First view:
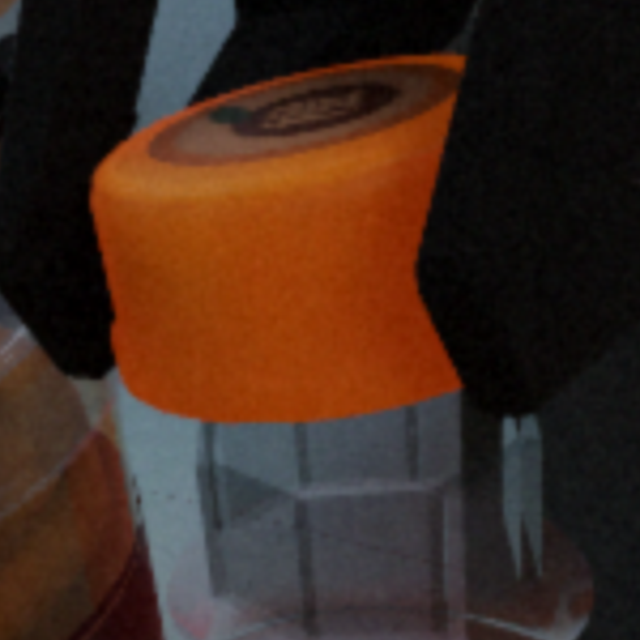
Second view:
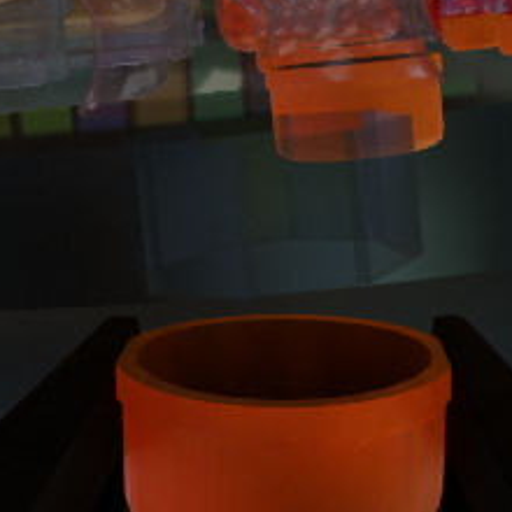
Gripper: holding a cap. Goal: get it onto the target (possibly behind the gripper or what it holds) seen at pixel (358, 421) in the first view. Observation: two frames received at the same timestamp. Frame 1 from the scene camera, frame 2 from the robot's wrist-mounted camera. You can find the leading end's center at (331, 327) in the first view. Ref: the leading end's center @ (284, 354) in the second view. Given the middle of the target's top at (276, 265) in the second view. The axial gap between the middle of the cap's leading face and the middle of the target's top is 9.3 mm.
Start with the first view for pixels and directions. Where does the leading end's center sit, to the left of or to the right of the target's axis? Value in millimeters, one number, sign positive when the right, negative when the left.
-1.4
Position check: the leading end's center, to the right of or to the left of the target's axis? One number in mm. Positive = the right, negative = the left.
-1.4
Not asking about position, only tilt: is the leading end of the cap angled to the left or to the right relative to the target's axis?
right
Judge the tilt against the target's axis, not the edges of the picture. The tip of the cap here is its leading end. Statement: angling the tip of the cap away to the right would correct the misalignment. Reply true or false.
false
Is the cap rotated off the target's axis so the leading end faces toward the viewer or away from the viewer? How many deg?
toward, 3 degrees
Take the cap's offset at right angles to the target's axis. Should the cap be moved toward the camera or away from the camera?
away from the camera
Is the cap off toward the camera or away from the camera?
toward the camera
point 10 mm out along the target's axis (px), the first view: (350, 305)
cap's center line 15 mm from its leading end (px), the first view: (301, 132)
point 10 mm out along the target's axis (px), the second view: (286, 369)
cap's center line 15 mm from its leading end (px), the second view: (283, 498)
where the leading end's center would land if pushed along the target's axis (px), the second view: (275, 259)
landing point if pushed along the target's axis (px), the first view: (339, 435)
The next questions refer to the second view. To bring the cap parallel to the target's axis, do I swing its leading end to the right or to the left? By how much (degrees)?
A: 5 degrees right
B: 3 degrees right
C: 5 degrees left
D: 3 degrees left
C
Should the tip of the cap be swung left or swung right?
It should be swung left.
